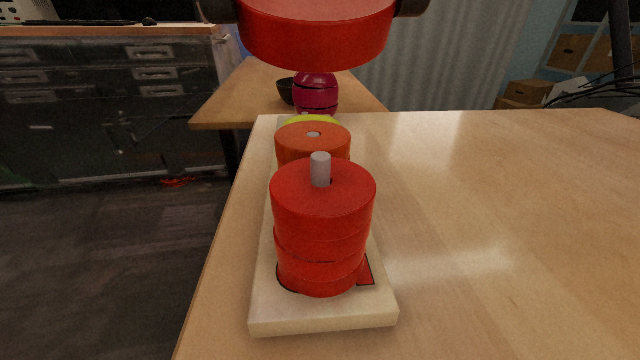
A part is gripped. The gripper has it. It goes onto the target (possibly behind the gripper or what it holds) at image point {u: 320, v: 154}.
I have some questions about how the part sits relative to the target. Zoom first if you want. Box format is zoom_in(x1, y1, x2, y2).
zoom_in(210, 0, 430, 220)
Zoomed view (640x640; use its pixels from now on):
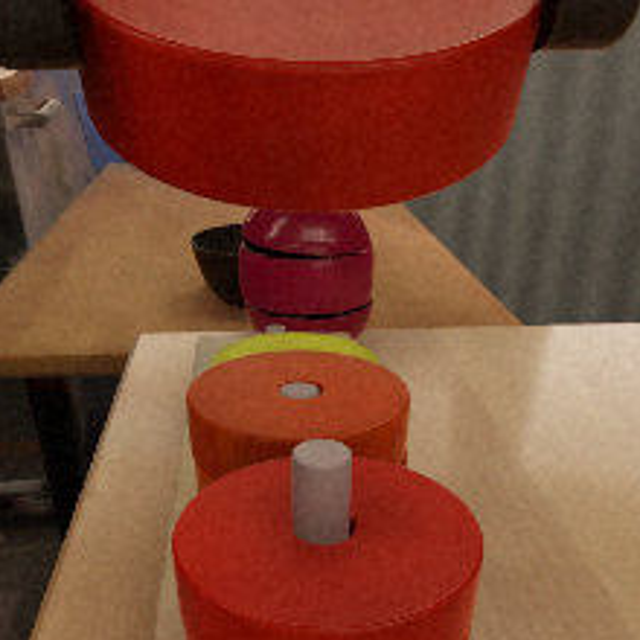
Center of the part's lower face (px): (302,93)
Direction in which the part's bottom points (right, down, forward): [-0.04, 0.57, 0.82]
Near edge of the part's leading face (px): (297,216)
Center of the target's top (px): (321,450)
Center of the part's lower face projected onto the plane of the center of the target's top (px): (303,443)
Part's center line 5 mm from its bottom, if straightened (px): (302,24)
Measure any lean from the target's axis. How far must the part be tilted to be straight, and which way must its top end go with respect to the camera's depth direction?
22 degrees, top end away from the camera
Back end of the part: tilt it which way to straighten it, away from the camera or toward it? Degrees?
Away from the camera, 22°
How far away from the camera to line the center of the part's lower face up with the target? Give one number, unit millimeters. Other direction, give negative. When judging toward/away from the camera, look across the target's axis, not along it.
-1.8
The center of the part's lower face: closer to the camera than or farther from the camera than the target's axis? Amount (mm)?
Farther, 1.8 mm
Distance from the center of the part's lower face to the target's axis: 2.7 mm
